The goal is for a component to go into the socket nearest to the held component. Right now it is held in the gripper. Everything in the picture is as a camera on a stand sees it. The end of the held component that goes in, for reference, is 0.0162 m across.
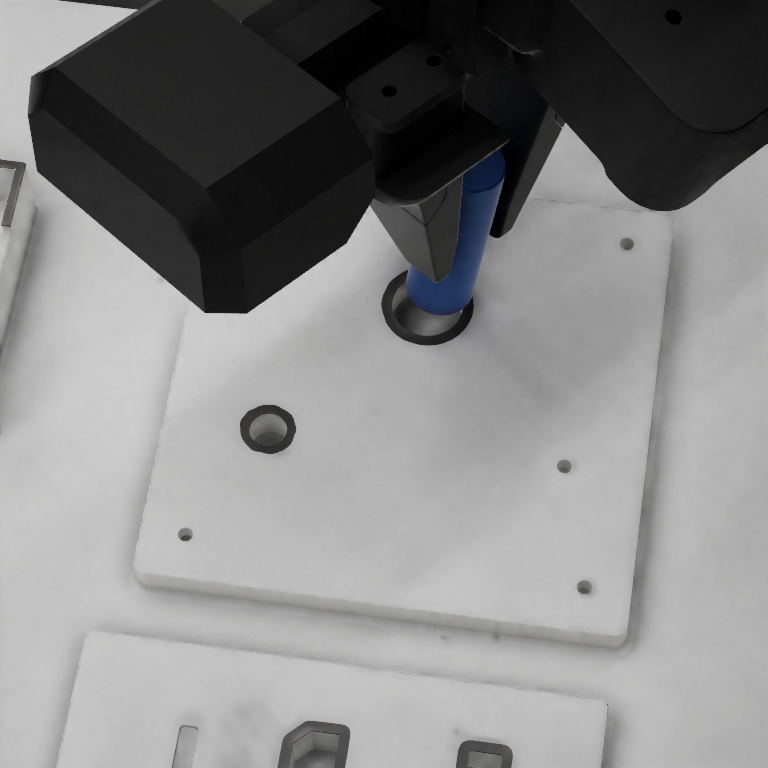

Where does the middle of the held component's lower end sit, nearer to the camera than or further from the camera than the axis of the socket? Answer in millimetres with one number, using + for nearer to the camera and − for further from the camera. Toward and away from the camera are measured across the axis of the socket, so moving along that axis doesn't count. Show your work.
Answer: Leading end at (439, 288), socket at (427, 304)
Gap along the axis ≈ 2.1 mm
Pushed straight in, it lands at (439, 292)
Its miss has a component of 12.5 px further from the camera
Scale that way ≈ 3.67 px/mm
Offset = 12.5 / 3.67 = 3.4 mm
=> -3.4
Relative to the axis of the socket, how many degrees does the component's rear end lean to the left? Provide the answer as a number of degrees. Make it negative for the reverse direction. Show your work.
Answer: Leading end at (439, 288)
30 mm back along its center line: (455, 215)
If it were straight, that would be at (440, 220)
The difference has a component of 15.6 px to the right
At about 4.43 px/mm, that's 15.6 / 4.43 = 3.5 mm
Its rear end leans asin(3.5 / 30) = 7° that way, so its leading end points to the left
=> -7
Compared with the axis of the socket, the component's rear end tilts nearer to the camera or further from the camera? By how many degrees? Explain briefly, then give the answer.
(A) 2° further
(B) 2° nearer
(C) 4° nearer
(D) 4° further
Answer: If it were straight, the component would be seen about 30° from end-on
It's seen about 34° from end-on
Its rear end leans 34 - 30 = 4° further from the camera, so its leading end points nearer to the camera
=> D
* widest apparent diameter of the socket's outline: 71 px
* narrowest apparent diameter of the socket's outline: 61 px
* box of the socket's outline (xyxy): [392, 274, 462, 335]
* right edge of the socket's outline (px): (463, 305)
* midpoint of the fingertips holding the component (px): (458, 241)
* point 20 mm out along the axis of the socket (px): (427, 261)
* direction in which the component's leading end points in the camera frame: [-0.11, 0.51, 0.85]
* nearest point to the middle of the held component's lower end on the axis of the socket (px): (427, 300)
